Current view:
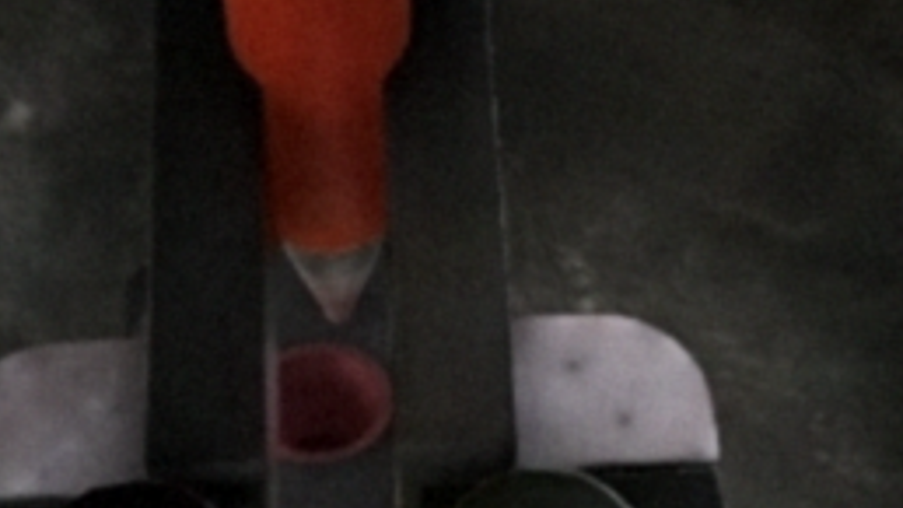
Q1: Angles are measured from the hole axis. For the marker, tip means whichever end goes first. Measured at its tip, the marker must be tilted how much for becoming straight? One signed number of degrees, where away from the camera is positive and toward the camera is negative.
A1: -16°
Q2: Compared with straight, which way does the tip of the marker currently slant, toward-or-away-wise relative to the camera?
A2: Away from the camera
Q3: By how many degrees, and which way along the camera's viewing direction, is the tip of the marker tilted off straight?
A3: 16° away from the camera
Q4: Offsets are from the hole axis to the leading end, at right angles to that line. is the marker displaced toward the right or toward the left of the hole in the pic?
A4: toward the right
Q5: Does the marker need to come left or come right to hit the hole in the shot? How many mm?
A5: Left, 2 mm
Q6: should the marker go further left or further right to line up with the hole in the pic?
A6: further left
